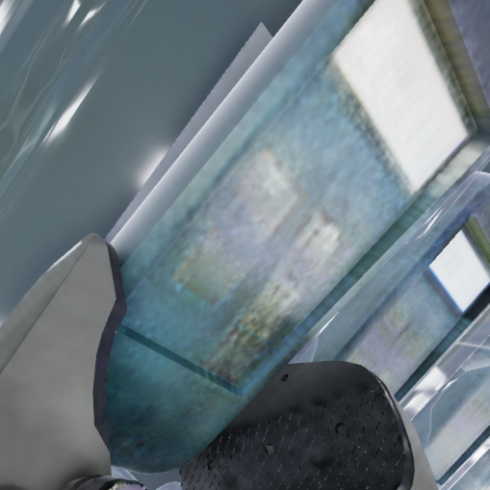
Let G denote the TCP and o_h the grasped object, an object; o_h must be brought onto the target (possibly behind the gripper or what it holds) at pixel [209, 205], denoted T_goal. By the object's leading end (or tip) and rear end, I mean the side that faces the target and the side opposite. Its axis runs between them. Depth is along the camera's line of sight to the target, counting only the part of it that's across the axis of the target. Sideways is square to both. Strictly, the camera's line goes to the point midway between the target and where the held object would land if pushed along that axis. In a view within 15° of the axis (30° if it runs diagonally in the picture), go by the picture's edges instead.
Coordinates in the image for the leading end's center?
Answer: (253, 234)
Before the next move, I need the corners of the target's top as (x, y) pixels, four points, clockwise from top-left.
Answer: (261, 18), (340, 129), (171, 345), (67, 289)
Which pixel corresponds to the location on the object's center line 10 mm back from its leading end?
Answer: (276, 252)
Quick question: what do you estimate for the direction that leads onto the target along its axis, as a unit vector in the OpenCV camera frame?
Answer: [-0.39, -0.45, 0.80]
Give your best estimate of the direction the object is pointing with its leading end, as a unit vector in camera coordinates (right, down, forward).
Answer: [-0.33, -0.51, 0.79]
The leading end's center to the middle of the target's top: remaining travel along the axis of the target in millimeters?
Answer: 13.9 mm
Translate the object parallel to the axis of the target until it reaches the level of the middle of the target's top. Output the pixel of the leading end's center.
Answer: (224, 216)
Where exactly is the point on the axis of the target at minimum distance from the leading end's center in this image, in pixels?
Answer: (238, 222)
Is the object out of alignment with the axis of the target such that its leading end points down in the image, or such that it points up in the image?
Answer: up
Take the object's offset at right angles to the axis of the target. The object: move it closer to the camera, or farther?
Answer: Closer
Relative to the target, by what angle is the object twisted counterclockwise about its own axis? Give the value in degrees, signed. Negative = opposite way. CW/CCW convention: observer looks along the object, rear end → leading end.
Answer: -0.8
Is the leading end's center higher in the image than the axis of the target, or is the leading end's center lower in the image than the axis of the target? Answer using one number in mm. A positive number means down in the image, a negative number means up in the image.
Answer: 0.4
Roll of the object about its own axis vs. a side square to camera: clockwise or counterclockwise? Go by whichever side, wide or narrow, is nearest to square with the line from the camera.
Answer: clockwise
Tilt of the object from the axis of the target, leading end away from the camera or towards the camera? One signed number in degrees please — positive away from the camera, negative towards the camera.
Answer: 1.2
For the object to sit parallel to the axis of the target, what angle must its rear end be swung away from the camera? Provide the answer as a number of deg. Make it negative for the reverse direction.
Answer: 1.2
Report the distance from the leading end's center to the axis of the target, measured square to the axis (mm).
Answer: 5.3
